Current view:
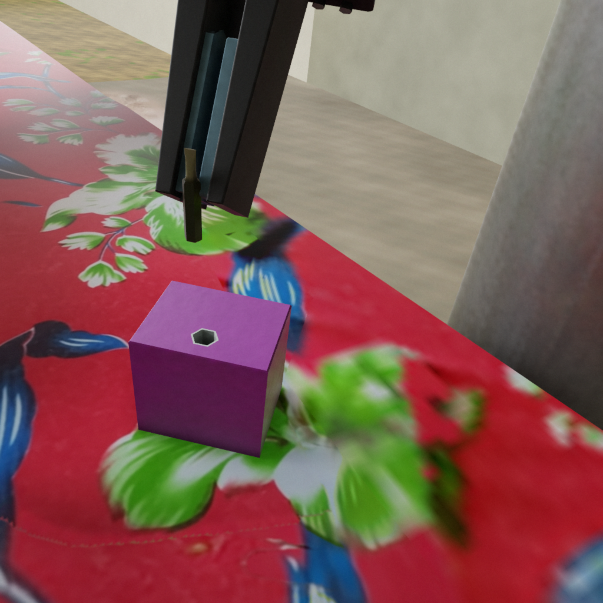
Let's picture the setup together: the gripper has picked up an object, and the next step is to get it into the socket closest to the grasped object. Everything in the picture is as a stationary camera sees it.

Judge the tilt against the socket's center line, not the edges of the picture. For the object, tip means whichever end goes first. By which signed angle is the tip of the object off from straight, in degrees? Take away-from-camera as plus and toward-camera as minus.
+4°
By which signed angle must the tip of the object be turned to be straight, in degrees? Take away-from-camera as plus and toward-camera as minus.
-4°
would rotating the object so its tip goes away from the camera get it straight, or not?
no
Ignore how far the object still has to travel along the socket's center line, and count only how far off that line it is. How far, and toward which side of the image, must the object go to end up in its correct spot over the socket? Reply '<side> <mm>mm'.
right 3mm
